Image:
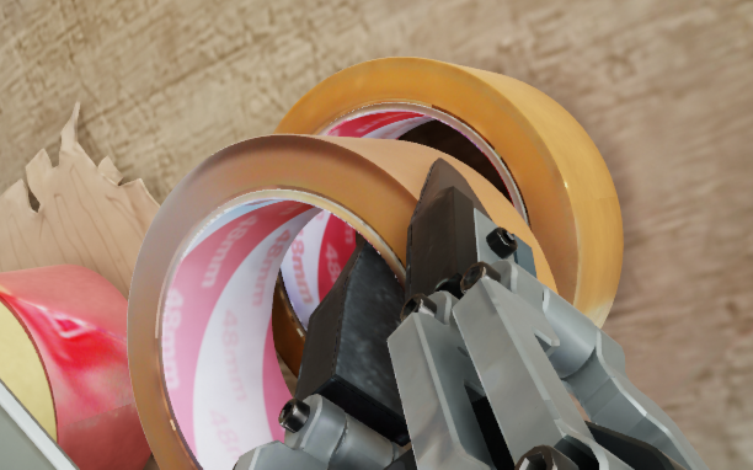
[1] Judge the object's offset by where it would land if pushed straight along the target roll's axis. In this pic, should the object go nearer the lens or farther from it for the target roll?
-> Nearer
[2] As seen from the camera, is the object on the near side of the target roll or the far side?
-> far
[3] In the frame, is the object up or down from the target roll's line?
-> It's down from the line in the frame.
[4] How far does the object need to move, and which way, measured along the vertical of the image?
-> 20.6 mm toward the top
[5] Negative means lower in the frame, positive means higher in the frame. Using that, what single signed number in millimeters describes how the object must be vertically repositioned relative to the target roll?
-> +20.6 mm
